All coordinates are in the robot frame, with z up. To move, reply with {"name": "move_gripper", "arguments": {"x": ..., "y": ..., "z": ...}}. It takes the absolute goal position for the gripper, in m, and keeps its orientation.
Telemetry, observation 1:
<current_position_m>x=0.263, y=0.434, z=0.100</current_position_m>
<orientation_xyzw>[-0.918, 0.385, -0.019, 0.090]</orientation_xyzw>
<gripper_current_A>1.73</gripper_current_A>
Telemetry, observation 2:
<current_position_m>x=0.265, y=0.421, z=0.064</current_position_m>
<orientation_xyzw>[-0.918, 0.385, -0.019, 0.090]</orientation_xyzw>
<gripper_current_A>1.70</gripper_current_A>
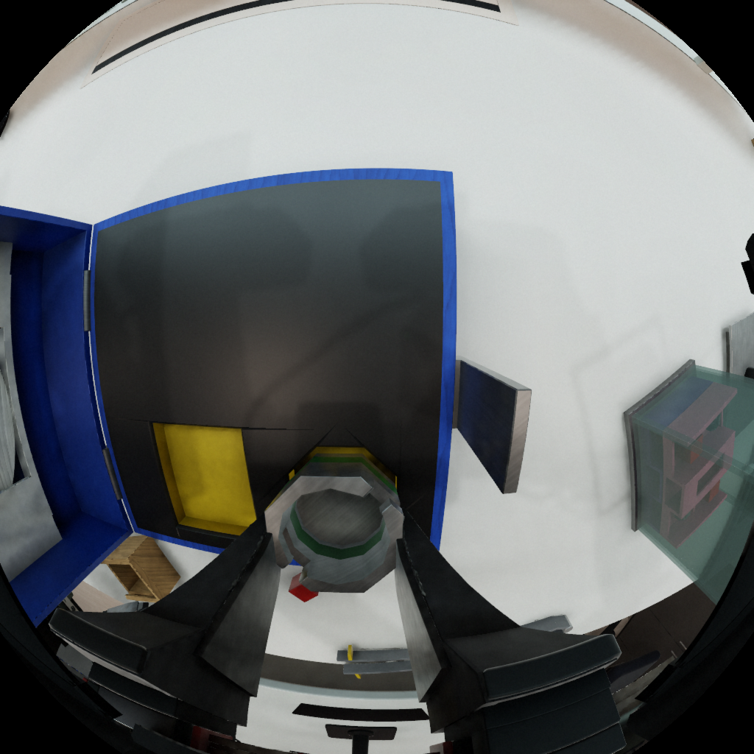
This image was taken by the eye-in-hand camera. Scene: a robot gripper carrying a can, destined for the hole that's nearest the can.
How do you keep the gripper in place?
{"name": "move_gripper", "arguments": {"x": 0.265, "y": 0.421, "z": 0.064}}
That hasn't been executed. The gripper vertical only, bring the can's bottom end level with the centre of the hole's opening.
{"name": "move_gripper", "arguments": {"x": 0.265, "y": 0.421, "z": 0.059}}
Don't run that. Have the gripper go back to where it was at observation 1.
{"name": "move_gripper", "arguments": {"x": 0.263, "y": 0.434, "z": 0.100}}
